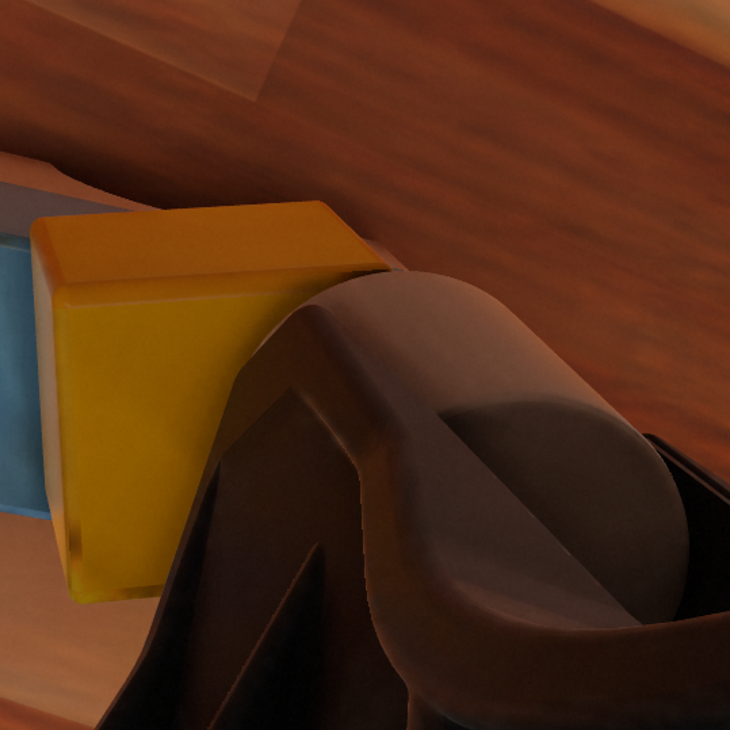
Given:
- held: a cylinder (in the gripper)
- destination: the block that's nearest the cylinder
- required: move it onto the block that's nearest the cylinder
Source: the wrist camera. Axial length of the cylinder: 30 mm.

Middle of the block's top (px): (232, 441)
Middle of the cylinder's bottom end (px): (388, 430)
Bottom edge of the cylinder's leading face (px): (382, 582)
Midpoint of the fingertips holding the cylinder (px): (440, 398)
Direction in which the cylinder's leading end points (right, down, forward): [-0.22, -0.35, 0.91]

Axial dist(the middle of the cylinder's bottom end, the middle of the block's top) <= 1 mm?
No
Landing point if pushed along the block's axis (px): (376, 414)

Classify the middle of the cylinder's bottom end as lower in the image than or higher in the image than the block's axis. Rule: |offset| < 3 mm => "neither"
neither

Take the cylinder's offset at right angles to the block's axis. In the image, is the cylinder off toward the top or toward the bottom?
Top

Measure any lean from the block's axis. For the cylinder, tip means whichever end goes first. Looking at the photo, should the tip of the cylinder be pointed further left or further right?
It should be pointed further right.

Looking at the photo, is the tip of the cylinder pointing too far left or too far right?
It's pointing too far left.

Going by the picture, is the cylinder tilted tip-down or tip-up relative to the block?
tip-up
